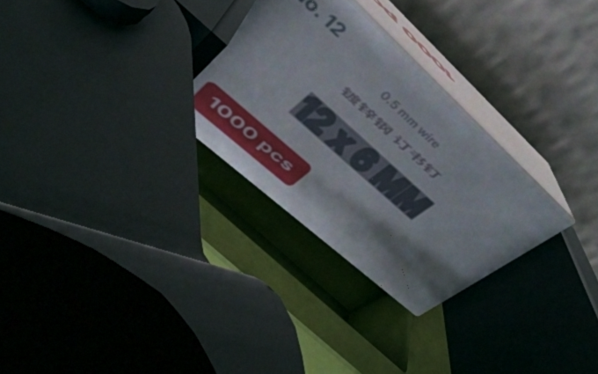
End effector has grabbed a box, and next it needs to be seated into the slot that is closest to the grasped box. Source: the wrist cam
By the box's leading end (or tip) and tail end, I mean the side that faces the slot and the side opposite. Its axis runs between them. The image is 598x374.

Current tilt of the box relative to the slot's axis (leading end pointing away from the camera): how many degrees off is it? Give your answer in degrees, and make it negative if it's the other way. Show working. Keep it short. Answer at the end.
Leading end at [300, 188]
20 mm back along its center line: [392, 114]
If it were straight, that would be at [391, 122]
The difference has a component of 6.6 px further from the camera
At about 2.95 px/mm, that's 6.6 / 2.95 = 2.2 mm
Its tail end leans asin(2.2 / 20) = 6° that way, so its leading end points nearer to the camera
Answer: -6

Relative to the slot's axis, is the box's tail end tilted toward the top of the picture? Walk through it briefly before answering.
Leading end at [300, 188]
20 mm back along its center line: [392, 114]
If it were straight, that would be at [391, 122]
The difference has a component of 6.4 px toward the top of the picture
At about 6.93 px/mm, that's 6.4 / 6.93 = 0.9 mm
Its tail end leans asin(0.9 / 20) = 3° that way, so its leading end points toward the bottom of the picture
Answer: Yes

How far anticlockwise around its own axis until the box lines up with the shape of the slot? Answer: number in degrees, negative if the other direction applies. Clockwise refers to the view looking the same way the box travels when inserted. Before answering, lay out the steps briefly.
Across its leading end, its midline runs from [164, 75] to [414, 283]
Matched to the slot, that would run from [169, 69] to [415, 293]
So it's rolled about 4° anticlockwise
Answer: -4

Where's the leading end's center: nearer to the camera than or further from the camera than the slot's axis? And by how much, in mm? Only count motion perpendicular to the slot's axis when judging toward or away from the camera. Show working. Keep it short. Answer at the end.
Leading end at [300, 188], slot at [287, 209]
Gap along the axis ≈ 3.9 mm
Pushed straight in, it lands at [284, 199]
Its miss has a component of 2.9 px further from the camera
Scale that way ≈ 3.91 px/mm
Offset = 2.9 / 3.91 = 0.7 mm
Answer: 0.7 mm further

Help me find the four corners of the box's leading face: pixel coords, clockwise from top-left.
[180, 54], [412, 253], [417, 319], [145, 99]

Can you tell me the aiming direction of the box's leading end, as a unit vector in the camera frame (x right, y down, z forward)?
[-0.70, 0.61, 0.38]
